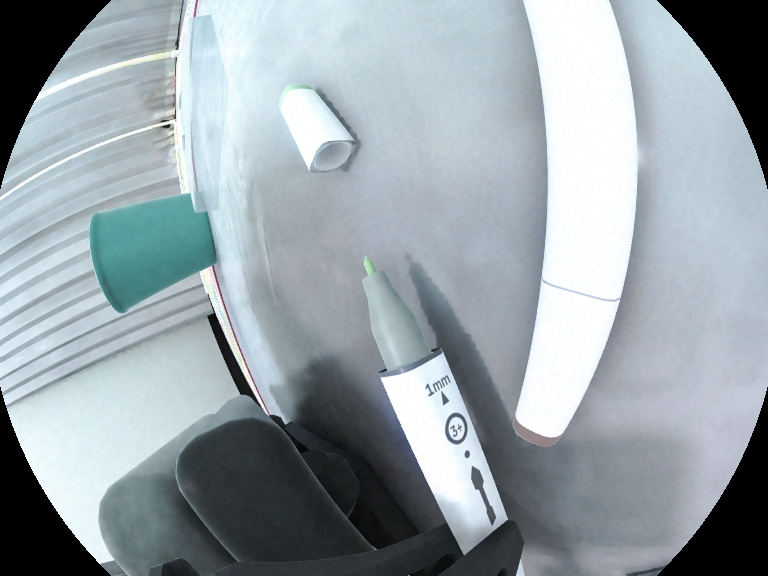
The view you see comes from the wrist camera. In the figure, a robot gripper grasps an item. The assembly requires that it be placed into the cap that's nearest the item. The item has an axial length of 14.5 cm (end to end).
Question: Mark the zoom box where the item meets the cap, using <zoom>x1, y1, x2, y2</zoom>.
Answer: <zoom>130, 90, 480, 440</zoom>
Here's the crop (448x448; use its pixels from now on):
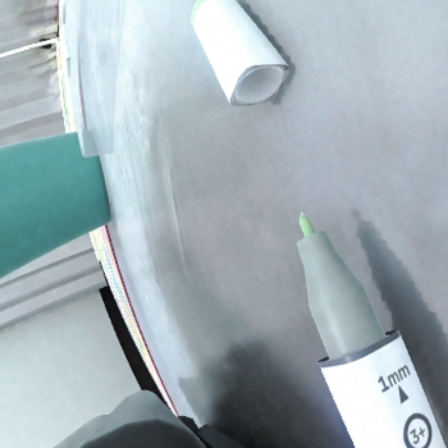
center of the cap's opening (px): (259, 85)
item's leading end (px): (301, 212)
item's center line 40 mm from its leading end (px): (377, 392)
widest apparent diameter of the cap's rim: 51 px
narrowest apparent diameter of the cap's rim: 29 px
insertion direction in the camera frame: [-0.49, -0.86, 0.13]
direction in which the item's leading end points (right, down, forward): [-0.38, -0.91, 0.17]
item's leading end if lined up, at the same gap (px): (328, 200)
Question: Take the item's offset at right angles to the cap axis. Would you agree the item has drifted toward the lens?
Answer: Yes
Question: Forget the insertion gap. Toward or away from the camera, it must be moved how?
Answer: Away from the camera
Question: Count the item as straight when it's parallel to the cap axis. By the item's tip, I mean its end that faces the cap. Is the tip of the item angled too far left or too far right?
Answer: Too far right
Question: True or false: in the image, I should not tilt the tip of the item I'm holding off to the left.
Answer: False
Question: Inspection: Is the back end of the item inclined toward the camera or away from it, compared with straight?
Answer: The back end is inclined 3° toward the camera.
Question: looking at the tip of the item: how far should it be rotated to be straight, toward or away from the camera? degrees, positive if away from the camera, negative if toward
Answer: -3°
